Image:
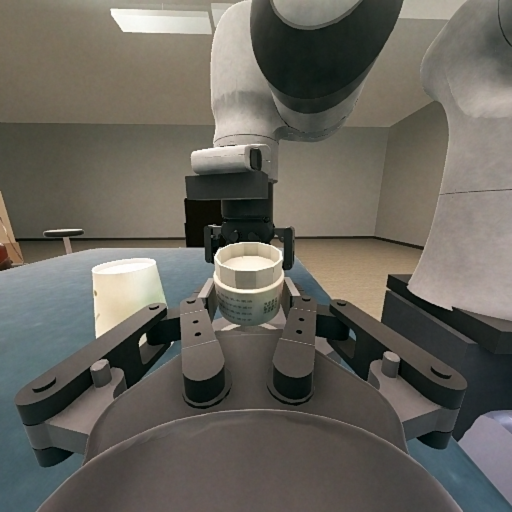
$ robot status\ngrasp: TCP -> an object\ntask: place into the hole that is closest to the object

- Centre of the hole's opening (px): [249, 343]
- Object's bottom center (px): [249, 304]
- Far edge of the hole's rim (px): [249, 324]
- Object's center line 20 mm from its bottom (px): [249, 283]
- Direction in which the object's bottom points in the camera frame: [0.00, 0.90, 0.43]
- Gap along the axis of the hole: 36 mm
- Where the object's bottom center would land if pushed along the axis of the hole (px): [250, 343]

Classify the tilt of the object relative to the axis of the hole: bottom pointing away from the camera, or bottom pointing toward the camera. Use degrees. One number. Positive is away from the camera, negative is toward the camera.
12

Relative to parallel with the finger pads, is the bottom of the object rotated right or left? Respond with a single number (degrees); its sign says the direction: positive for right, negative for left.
0

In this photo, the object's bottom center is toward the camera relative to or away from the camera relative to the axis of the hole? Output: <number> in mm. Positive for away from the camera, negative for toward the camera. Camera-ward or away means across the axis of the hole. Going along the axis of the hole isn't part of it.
0
